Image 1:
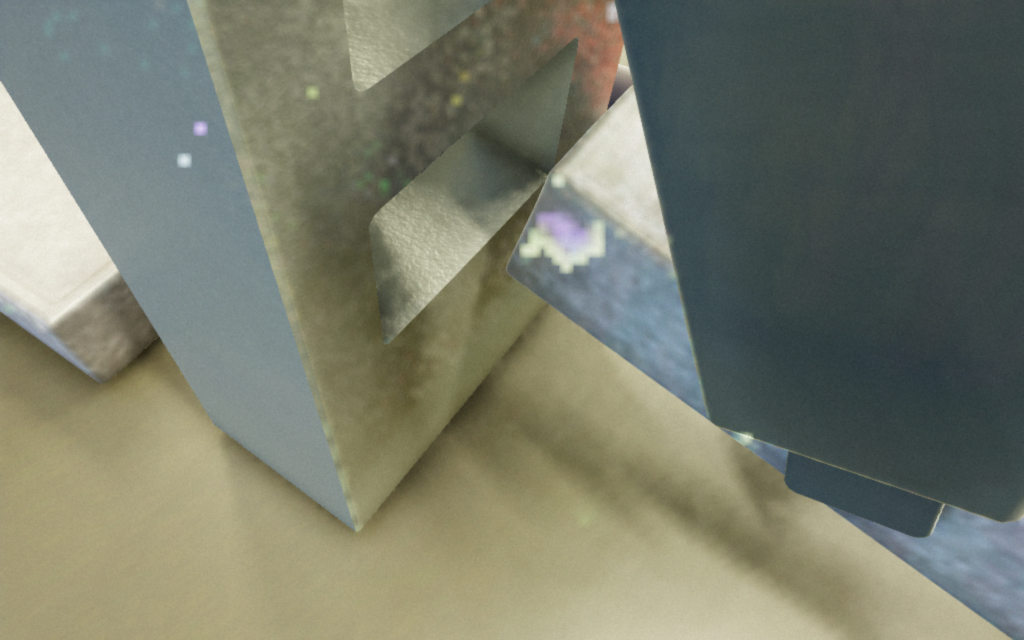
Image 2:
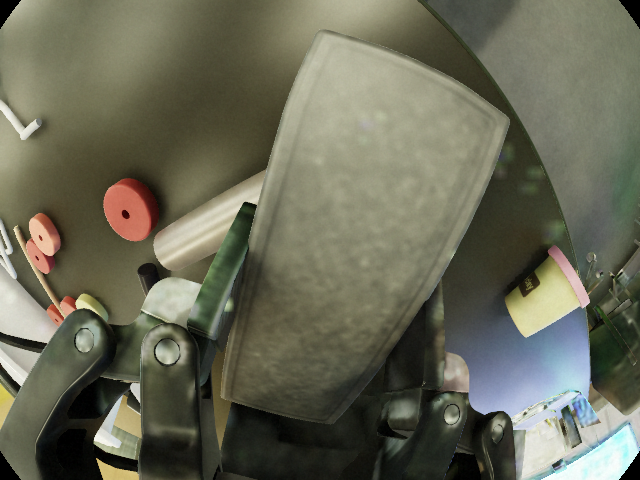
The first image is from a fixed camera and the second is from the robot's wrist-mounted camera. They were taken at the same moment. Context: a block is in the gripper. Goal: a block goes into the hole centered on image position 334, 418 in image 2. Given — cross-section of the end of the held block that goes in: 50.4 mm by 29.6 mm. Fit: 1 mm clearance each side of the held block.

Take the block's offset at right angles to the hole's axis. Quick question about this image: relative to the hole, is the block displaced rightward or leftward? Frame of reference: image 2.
It's displaced leftward.
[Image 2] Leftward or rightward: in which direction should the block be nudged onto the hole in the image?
Rightward
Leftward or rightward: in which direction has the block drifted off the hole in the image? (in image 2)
Leftward
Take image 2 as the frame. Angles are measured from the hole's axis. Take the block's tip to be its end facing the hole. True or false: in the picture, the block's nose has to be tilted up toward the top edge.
True
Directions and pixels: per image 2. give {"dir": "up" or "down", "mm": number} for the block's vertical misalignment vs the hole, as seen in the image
{"dir": "up", "mm": 9.7}
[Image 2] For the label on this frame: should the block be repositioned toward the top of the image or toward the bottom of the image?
Bottom
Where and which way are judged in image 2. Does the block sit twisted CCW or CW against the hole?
It sits twisted 2° CW.
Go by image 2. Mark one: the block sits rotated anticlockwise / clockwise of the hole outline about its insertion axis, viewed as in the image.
clockwise
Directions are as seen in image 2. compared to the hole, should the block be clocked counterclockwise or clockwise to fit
counterclockwise
